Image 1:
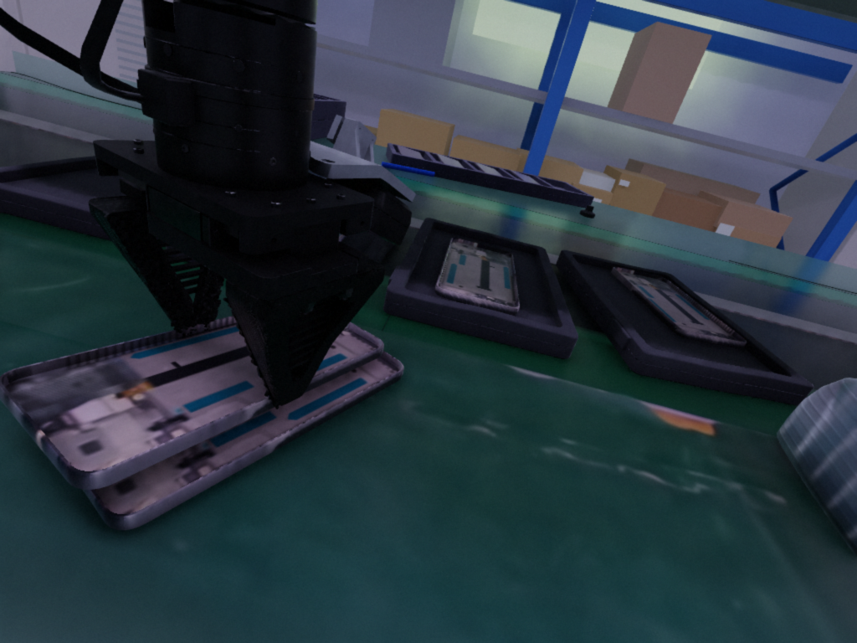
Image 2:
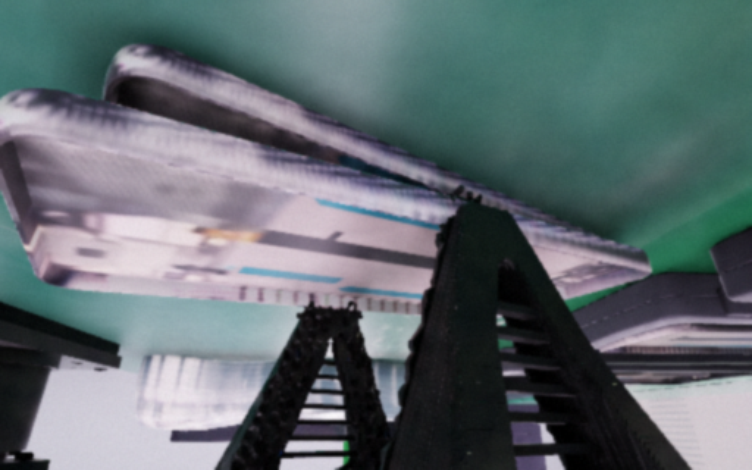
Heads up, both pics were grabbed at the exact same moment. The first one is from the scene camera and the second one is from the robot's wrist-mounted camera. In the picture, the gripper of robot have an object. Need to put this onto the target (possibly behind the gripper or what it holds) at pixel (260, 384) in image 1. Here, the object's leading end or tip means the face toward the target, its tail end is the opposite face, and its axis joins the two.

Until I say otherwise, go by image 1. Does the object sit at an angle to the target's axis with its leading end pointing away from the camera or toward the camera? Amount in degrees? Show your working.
If it were straight, the object would be seen about 54° from end-on
It's seen about 56° from end-on
Its tail end leans 56 - 54 = 2° away from the camera, so its leading end points toward the camera
=> Toward, 2°
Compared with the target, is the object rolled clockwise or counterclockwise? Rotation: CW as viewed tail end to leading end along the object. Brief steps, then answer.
Across its leading end, its midline runs from [32, 440] to [344, 329]
Matched to the target, that would run from [27, 433] to [349, 332]
So it's rolled about 3° counterclockwise
=> Counterclockwise
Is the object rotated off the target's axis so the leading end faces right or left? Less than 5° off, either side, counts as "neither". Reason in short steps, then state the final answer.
Leading end at [235, 368]
10 mm back along its center line: [236, 352]
If it were straight, that would be at [235, 352]
The difference has a component of 0.9 px right
At about 2.13 px/mm, that's 0.9 / 2.13 = 0.4 mm
Its tail end leans asin(0.4 / 10) = 2° that way, so its leading end points left
=> neither
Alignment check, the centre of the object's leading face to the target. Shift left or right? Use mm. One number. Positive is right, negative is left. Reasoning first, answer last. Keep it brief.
Leading end at [235, 368], target at [260, 384]
Gap along the axis ≈ 8.2 mm
Pushed straight on, it lands at [234, 380]
Its miss has a component of 25.3 px left
Scale that way ≈ 2.02 px/mm
Offset = 25.3 / 2.02 = 12.5 mm
=> 12.5
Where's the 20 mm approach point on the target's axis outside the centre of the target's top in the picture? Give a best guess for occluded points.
[261, 354]
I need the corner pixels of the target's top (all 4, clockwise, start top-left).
[33, 411], [330, 315], [410, 366], [113, 528]
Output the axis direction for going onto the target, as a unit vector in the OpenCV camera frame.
[-0.22, 0.86, 0.46]
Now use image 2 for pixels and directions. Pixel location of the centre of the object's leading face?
[383, 254]
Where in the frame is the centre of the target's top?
[385, 245]
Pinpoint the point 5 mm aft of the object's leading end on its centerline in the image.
[384, 269]
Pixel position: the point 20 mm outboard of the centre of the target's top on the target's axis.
[386, 303]
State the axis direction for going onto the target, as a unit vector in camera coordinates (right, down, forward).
[-0.01, -0.91, 0.42]
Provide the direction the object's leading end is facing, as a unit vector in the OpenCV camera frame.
[-0.06, -0.92, 0.39]
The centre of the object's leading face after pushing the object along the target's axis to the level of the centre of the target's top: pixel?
[383, 229]
